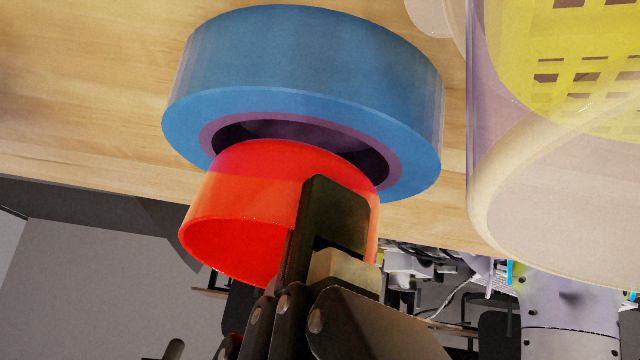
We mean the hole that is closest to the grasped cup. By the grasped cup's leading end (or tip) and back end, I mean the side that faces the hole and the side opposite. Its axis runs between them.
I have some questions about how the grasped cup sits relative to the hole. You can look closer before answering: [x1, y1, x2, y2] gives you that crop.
[170, 0, 530, 360]
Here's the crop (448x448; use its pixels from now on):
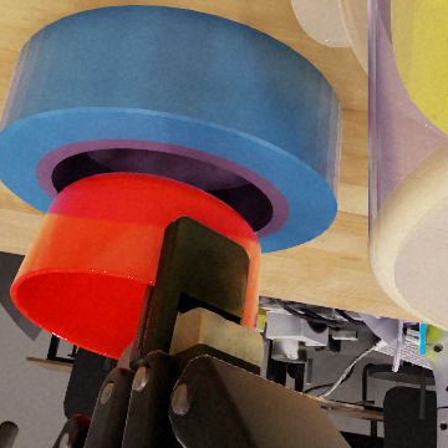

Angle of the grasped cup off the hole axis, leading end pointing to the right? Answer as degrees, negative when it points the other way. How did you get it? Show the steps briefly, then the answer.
Leading end at (158, 228)
30 mm back along its center line: (135, 313)
If it were straight, that would be at (142, 319)
The difference has a component of 7.5 px to the left
At about 3.3 px/mm, that's 7.5 / 3.3 = 2.3 mm
Its back end leans asin(2.3 / 30) = 4° that way, so its leading end points to the right
So: 4

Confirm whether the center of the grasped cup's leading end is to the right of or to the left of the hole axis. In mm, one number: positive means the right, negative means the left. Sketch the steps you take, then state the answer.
Leading end at (158, 228), hole at (162, 202)
Gap along the axis ≈ 8.2 mm
Pushed straight in, it lands at (162, 205)
Its miss has a component of 1.0 px to the right
Scale that way ≈ 3.05 px/mm
Offset = 1.0 / 3.05 = 0.3 mm
So: 0.3

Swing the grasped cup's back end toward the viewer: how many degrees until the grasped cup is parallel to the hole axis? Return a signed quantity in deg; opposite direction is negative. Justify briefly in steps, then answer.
If it were straight, the grasped cup would be seen about 71° from end-on
It's seen about 61° from end-on
Its back end leans 71 - 61 = 10° toward the viewer, so its leading end points away from the viewer
So: -10

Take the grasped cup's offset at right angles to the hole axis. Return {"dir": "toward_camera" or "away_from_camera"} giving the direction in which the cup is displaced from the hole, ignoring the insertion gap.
{"dir": "away_from_camera"}

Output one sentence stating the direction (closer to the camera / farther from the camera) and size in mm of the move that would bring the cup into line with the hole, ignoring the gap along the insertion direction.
Move it 3.0 mm closer to the camera.
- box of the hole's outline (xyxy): [52, 148, 273, 240]
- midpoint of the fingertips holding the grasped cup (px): (201, 244)
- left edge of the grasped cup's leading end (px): (62, 205)
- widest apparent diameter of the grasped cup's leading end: 198 px
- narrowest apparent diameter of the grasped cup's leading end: 96 px
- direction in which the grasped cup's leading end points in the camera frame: [0.20, -0.84, 0.50]
